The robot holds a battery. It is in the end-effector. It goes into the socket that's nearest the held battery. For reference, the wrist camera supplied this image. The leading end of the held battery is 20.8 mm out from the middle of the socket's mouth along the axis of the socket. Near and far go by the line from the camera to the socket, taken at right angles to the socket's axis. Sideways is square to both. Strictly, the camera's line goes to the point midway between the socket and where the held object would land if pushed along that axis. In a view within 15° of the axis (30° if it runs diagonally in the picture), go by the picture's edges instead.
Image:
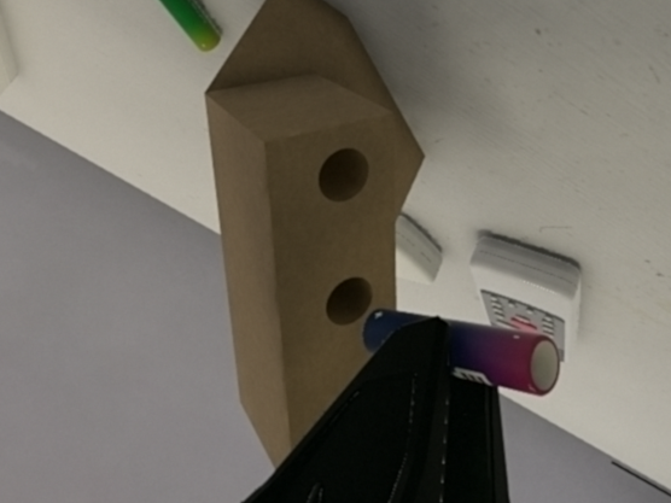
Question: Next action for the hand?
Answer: Tilt the battery's tail end 22.8° left and 9.8° to the far side, pivoting on its leading end. Move the battery 7.8 mm to the far side. Then push it straight in.
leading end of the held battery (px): (374, 330)
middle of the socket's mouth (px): (349, 301)
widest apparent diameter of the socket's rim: 55 px
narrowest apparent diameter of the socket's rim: 39 px
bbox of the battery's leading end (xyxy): [357, 308, 390, 353]
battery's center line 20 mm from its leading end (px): (440, 344)
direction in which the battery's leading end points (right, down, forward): [-0.64, 0.13, 0.75]
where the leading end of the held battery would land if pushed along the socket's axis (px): (332, 285)
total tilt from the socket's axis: 24.7°
